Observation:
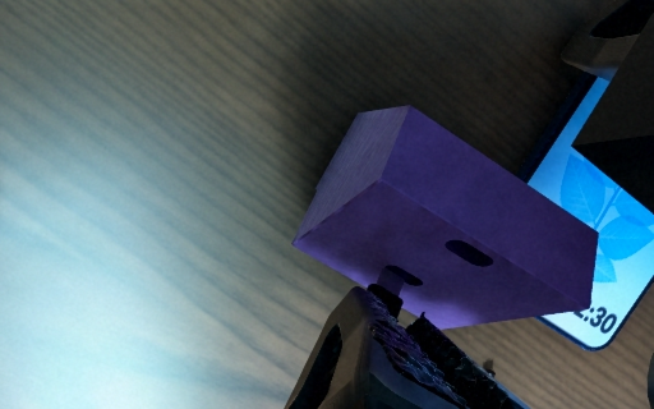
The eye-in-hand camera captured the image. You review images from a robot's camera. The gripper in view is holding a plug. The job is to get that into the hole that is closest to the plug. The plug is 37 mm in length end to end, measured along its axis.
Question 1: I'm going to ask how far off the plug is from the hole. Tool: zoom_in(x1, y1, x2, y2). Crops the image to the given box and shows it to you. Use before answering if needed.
zoom_in(310, 220, 440, 350)
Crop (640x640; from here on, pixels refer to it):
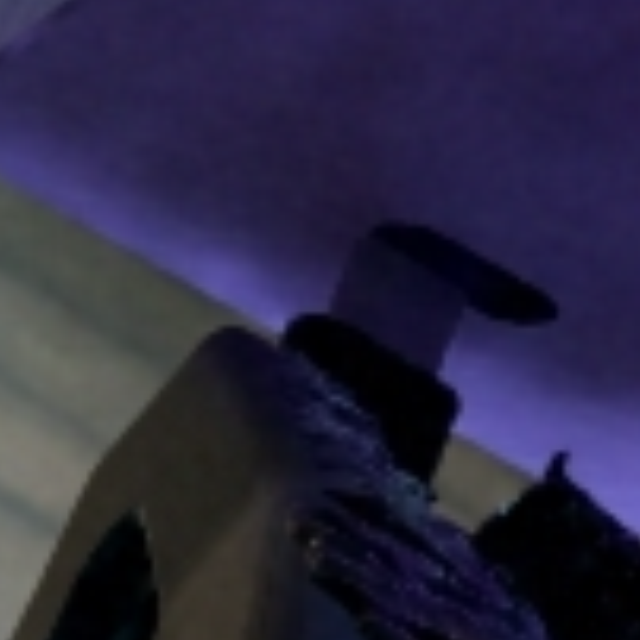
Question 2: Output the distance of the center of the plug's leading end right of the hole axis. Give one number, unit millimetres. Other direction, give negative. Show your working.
Leading end at (412, 267), hole at (462, 274)
Gap along the axis ≈ 0.6 mm
Pushed straight in, it lands at (415, 259)
Its miss has a component of 49.8 px left
Scale that way ≈ 16.19 px/mm
Offset = 49.8 / 16.19 = 3.1 mm
=> -3.1
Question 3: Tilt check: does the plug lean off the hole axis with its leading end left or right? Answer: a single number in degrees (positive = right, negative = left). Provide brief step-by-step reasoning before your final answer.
Leading end at (412, 267)
10 mm back along its center line: (357, 407)
If it were straight, that would be at (362, 409)
The difference has a component of 5.8 px left
At about 16.67 px/mm, that's 5.8 / 16.67 = 0.3 mm
Its rear end leans asin(0.3 / 10) = 2° that way, so its leading end points right
=> 2
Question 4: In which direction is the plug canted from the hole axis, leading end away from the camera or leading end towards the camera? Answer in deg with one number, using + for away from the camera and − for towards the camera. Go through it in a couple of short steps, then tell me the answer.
If it were straight, the plug would be seen about 67° from end-on
It's seen about 67° from end-on
Its rear end leans 67 - 67 = 0°
=> 0
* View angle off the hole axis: 67°
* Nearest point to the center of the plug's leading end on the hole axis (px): (460, 282)
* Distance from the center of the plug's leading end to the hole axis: 3.1 mm
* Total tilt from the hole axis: 2°
